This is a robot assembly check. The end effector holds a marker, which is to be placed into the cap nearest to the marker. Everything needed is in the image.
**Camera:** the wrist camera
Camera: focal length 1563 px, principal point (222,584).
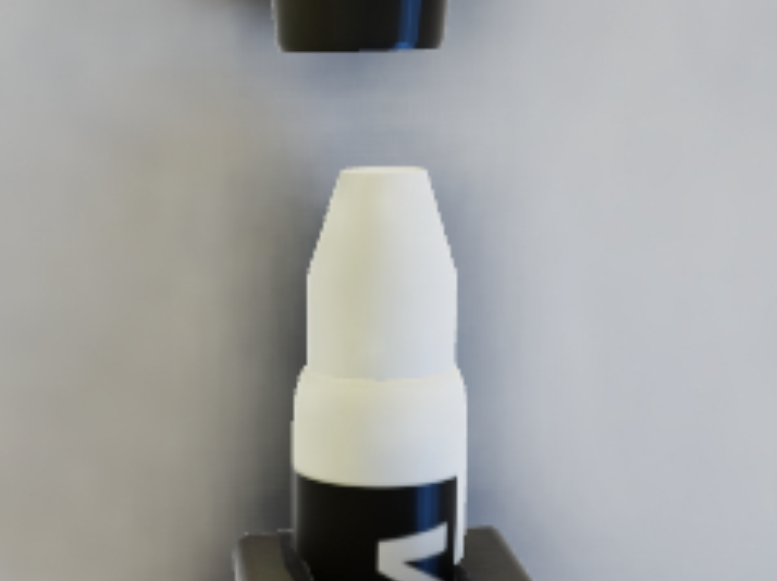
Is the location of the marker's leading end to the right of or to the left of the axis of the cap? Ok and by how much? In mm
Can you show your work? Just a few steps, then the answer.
Leading end at (383,170), cap at (359,45)
Gap along the axis ≈ 11.2 mm
Pushed straight in, it lands at (385,44)
Its miss has a component of 25.2 px right
Scale that way ≈ 10.94 px/mm
Offset = 25.2 / 10.94 = 2.3 mm
So: right, 2.3 mm
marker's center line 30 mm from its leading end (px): (378,477)
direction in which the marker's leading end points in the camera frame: [-0.02, -0.95, -0.32]
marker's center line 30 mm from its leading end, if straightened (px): (378,475)
